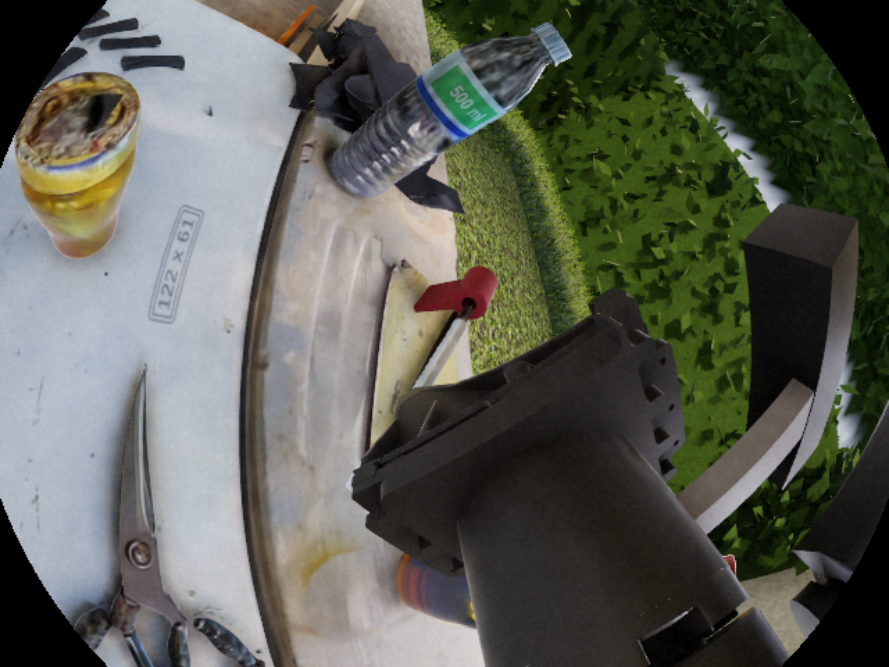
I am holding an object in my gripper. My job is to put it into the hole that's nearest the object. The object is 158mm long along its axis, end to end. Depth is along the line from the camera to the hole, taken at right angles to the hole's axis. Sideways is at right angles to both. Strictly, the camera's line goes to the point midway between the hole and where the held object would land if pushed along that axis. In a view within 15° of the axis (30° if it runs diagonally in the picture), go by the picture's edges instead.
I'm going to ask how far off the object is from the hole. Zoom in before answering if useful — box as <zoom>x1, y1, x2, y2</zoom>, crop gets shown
<zoom>400, 240, 540, 380</zoom>
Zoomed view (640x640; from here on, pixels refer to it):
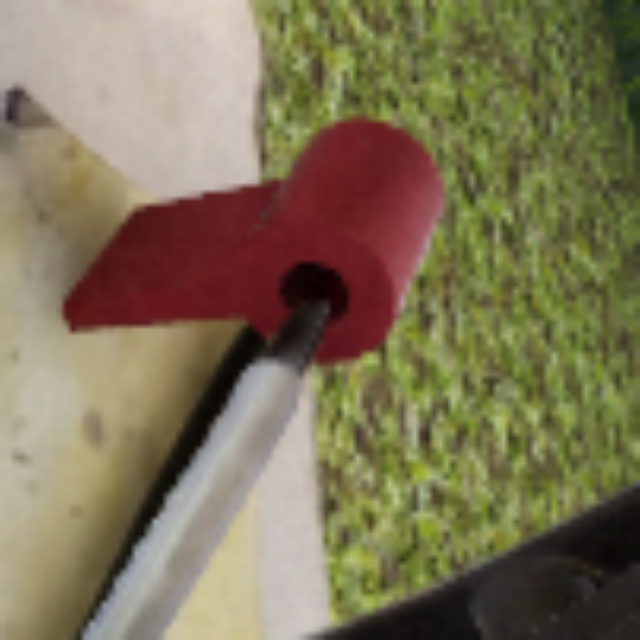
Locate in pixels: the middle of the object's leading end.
[319, 306]
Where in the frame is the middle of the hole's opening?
[313, 293]
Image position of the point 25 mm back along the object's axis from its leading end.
[266, 394]
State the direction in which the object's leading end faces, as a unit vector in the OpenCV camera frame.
[0.39, -0.60, 0.70]
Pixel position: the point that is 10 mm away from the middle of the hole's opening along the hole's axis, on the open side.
[296, 326]
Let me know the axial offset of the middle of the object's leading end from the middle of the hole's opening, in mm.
2.0
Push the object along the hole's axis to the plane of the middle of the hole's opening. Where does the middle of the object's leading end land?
[322, 299]
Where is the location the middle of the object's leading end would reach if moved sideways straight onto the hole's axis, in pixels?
[310, 299]
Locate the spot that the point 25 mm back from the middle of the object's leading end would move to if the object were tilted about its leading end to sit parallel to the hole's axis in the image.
[274, 393]
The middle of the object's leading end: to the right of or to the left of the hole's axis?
Right
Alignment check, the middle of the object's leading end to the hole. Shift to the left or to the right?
Left
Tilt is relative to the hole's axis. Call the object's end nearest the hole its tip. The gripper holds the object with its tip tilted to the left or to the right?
The tip is tilted to the right.
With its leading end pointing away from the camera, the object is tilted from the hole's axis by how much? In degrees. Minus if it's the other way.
-2
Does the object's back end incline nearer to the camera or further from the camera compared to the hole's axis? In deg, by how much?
2 deg further
